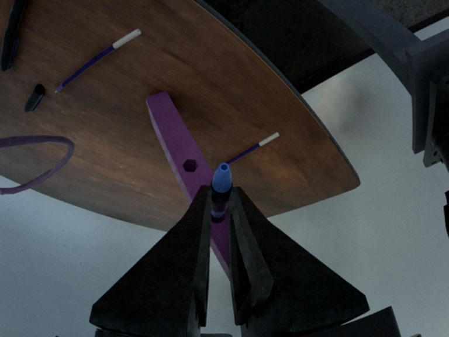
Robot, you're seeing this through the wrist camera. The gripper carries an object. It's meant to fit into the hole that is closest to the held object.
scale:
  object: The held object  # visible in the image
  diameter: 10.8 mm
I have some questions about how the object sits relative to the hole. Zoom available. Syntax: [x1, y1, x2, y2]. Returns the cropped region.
[170, 150, 270, 250]
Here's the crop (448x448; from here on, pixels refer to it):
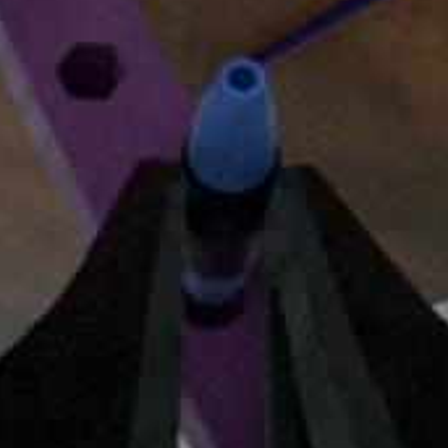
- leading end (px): (212, 275)
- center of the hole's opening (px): (209, 289)
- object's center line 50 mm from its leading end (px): (239, 99)
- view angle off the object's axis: 19 deg
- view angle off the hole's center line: 18 deg
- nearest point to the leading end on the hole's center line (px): (209, 288)
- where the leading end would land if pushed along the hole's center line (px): (212, 276)
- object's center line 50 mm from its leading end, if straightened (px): (235, 104)
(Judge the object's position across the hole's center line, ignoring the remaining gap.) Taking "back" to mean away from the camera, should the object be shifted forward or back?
forward
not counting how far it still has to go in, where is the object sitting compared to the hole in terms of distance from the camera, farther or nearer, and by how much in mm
farther, 2.0 mm
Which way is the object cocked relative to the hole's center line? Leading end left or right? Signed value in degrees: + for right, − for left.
0
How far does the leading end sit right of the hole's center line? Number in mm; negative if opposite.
0.2
